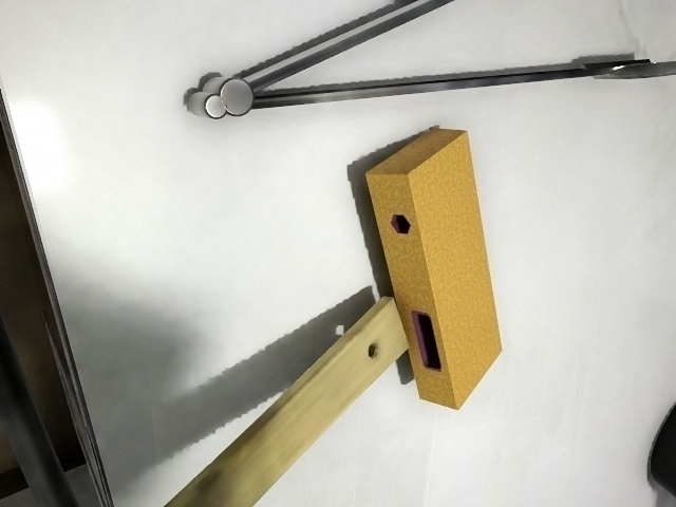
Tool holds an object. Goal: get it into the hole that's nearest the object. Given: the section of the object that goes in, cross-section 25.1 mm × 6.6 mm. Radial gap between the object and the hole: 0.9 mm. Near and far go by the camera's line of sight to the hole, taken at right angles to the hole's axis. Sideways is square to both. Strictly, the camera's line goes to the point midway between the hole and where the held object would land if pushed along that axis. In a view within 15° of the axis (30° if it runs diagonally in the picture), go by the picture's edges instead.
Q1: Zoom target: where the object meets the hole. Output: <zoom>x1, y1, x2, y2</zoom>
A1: <zoom>200, 187, 520, 507</zoom>
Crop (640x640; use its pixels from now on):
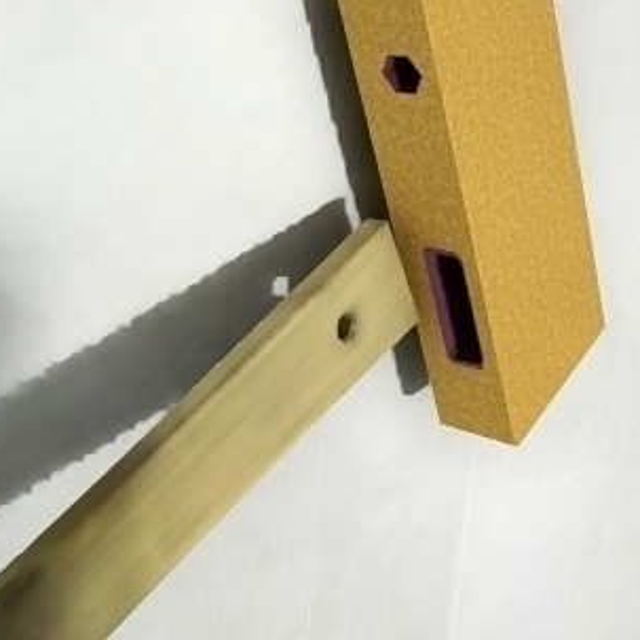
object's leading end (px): [395, 268]
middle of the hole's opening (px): [454, 309]
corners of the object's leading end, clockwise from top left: [367, 215], [392, 218], [422, 321], [397, 315]
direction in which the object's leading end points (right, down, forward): [0.62, -0.48, 0.62]
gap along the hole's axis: 2.1 mm
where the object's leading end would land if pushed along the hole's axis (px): [400, 263]
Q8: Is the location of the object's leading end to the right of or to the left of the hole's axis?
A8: left
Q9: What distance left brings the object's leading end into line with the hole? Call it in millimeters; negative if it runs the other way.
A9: -14.2
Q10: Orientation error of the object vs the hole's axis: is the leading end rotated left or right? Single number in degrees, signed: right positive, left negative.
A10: 0
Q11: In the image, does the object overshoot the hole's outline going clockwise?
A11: No.
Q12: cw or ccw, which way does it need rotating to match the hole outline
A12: cw
